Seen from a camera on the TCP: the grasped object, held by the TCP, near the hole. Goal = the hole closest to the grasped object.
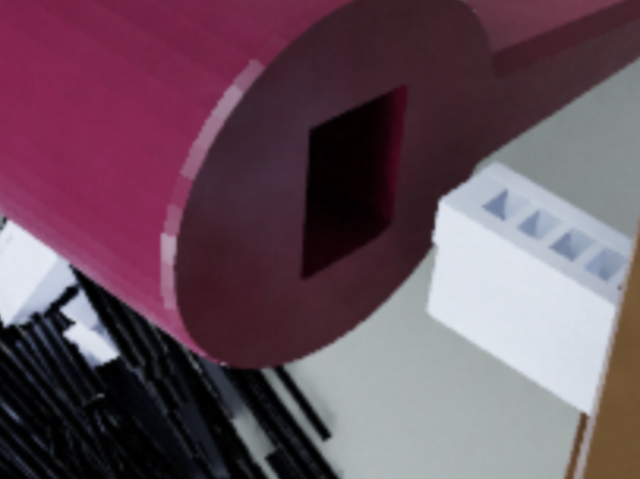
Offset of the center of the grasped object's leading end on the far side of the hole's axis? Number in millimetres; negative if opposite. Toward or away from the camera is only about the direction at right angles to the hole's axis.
4.8
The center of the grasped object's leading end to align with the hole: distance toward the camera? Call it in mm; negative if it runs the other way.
4.8
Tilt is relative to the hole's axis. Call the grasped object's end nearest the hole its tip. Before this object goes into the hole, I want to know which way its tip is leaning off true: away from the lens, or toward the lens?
Toward the lens
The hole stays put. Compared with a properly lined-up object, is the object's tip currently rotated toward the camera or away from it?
The tip is rotated 3° toward the camera.
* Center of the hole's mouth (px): (354, 182)
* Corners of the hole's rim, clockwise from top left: (309, 128), (408, 82), (392, 229), (300, 282)
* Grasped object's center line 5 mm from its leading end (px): (534, 282)
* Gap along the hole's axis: 3.7 mm
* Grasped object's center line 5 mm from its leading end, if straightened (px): (532, 281)
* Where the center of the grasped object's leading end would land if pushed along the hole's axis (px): (402, 201)
